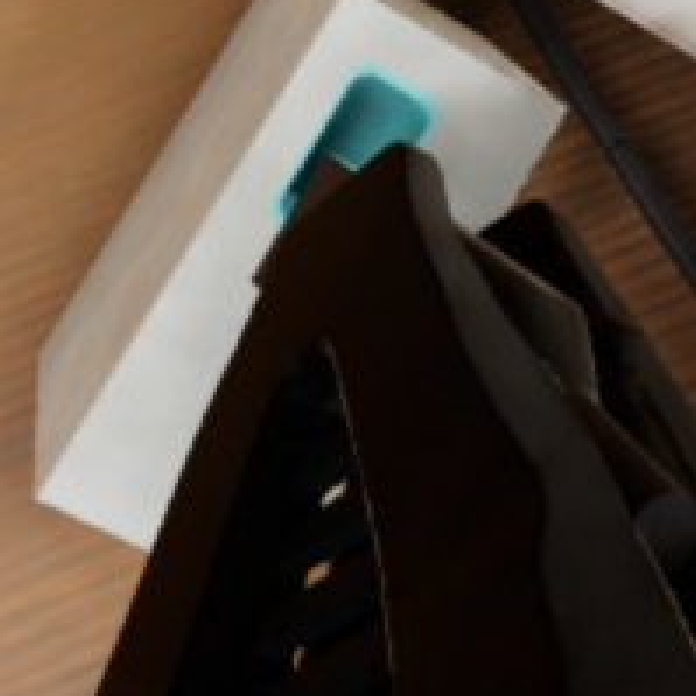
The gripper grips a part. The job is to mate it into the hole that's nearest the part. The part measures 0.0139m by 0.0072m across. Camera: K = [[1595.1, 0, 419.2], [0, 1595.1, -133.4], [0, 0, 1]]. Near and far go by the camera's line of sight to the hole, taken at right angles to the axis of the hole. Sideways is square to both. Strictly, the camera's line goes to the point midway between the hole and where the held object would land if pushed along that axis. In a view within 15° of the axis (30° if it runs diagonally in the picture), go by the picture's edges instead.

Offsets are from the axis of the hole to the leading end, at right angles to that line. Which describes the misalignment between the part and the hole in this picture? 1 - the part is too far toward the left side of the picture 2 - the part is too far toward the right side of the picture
1
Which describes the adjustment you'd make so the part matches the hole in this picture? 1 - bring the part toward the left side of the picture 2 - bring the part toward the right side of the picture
2
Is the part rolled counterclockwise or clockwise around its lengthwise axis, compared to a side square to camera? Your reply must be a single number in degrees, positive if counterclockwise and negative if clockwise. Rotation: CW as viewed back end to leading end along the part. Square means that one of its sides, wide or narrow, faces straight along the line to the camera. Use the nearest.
+10.8
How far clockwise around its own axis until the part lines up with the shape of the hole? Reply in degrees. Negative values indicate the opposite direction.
-1.8
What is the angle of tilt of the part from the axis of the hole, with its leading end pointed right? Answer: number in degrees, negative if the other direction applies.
-11.0
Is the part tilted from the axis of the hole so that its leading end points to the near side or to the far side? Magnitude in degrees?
Near side, 6.2 degrees
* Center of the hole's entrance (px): [355, 161]
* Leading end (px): [309, 227]
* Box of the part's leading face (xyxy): [249, 150, 368, 303]
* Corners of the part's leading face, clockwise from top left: [326, 150], [368, 174], [292, 303], [249, 281]
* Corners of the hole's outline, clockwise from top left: [360, 67], [436, 110], [350, 253], [272, 212]
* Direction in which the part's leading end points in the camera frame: [-0.43, -0.11, 0.90]
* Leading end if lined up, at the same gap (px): [380, 201]
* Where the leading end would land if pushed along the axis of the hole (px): [289, 184]
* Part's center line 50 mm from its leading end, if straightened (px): [457, 550]
